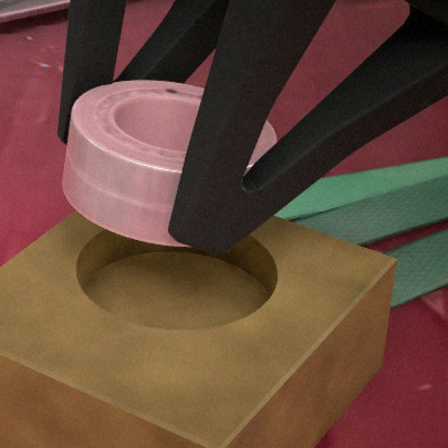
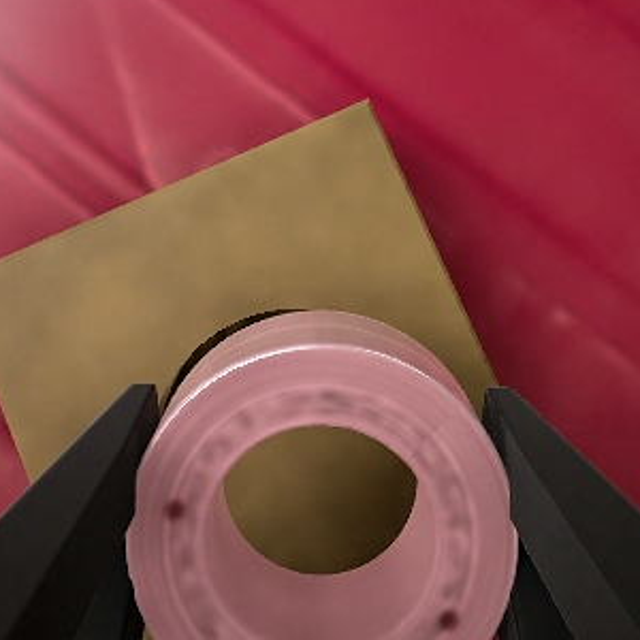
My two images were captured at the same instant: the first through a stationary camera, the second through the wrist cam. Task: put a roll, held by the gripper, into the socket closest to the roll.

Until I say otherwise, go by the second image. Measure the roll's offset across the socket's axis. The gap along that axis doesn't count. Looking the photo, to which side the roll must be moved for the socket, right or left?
Left

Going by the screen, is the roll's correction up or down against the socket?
The correction is down on the screen.

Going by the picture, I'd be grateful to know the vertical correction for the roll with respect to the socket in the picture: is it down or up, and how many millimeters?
Down, 2.2 mm

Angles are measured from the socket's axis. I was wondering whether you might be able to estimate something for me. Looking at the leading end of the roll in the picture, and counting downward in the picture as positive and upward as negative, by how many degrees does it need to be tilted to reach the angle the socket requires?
+8°

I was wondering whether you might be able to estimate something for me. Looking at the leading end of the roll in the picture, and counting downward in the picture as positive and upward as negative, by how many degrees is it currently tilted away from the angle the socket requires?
-8°

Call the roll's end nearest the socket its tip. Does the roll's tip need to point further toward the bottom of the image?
Yes
